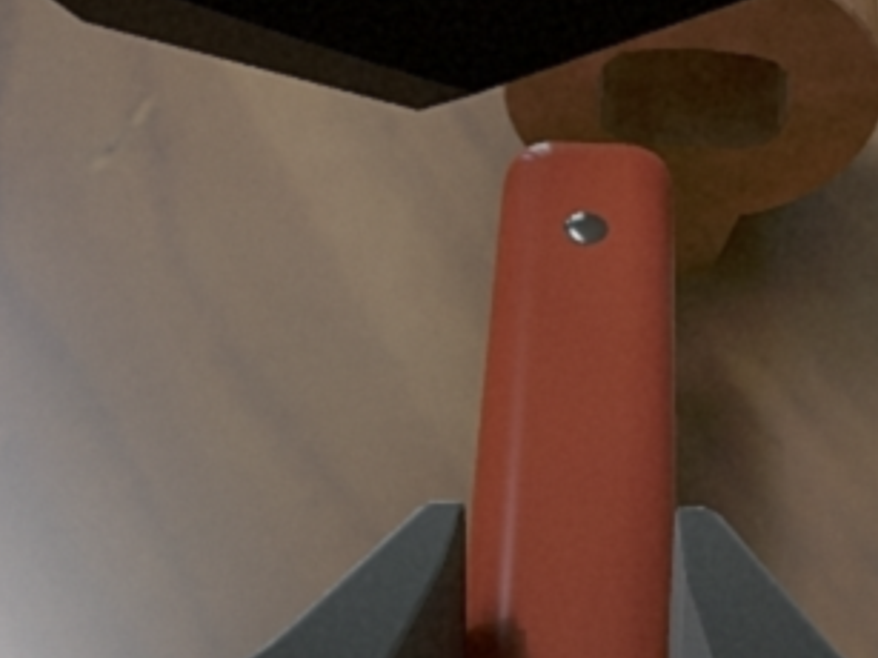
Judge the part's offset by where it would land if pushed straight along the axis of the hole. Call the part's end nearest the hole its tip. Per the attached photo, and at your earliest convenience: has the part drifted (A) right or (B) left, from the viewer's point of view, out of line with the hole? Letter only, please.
B

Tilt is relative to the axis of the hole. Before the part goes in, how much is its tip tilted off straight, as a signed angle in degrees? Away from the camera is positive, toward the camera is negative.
+3°

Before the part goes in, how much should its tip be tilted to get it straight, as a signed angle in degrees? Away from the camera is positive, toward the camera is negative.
-3°

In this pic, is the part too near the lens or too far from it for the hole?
Too far
